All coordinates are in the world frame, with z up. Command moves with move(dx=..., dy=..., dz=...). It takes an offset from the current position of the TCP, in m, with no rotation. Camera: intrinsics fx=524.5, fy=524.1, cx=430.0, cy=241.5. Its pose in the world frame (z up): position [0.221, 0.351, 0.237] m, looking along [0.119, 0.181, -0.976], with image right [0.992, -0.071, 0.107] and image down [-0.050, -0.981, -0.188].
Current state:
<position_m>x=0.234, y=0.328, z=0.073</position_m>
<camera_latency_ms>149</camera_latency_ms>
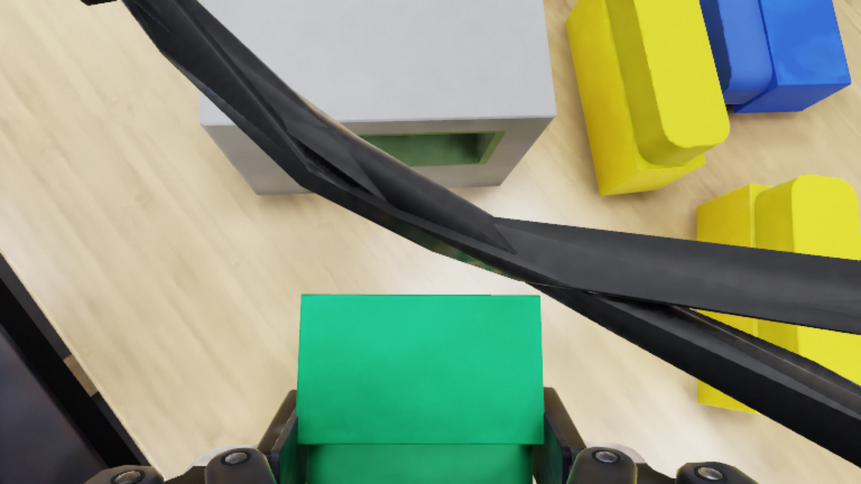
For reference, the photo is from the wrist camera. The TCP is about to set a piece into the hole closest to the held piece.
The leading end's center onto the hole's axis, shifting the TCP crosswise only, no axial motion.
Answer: move(dx=0.000, dy=0.000, dz=-0.033)

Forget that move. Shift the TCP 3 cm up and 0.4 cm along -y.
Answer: move(dx=0.000, dy=-0.004, dz=0.030)

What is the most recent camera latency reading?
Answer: 149 ms
